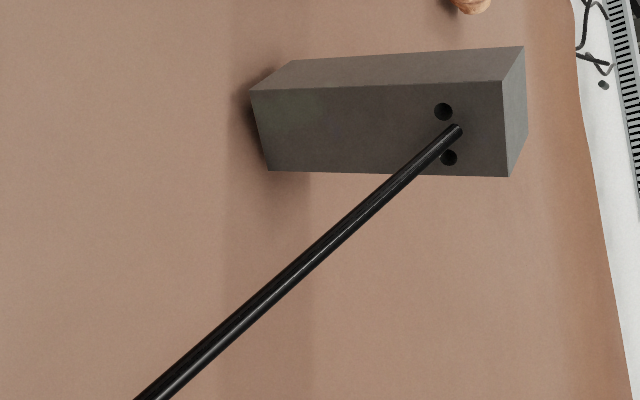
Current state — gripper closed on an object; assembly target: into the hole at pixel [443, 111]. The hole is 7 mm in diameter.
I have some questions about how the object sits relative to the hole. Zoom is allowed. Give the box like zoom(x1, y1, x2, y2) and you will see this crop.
zoom(390, 80, 490, 180)
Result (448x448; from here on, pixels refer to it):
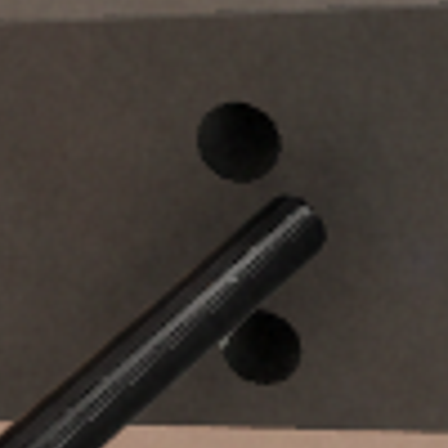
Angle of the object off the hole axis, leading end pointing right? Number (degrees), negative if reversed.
14.5
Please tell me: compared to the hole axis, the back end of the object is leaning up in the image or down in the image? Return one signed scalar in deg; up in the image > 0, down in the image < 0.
-7.3
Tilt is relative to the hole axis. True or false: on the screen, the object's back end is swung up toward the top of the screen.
False
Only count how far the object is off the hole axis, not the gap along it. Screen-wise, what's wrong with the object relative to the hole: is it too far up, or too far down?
It's too far down on the screen.
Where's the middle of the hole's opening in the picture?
(238, 142)
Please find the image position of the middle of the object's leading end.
(293, 227)
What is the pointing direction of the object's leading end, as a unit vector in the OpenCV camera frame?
[0.63, -0.51, 0.58]
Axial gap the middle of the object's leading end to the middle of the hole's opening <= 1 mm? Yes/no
No
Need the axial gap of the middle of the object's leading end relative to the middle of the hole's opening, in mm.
4.9 mm
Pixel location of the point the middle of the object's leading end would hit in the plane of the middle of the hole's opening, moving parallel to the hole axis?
(309, 203)
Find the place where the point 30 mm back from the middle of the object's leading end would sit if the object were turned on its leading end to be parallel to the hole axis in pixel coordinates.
(185, 391)
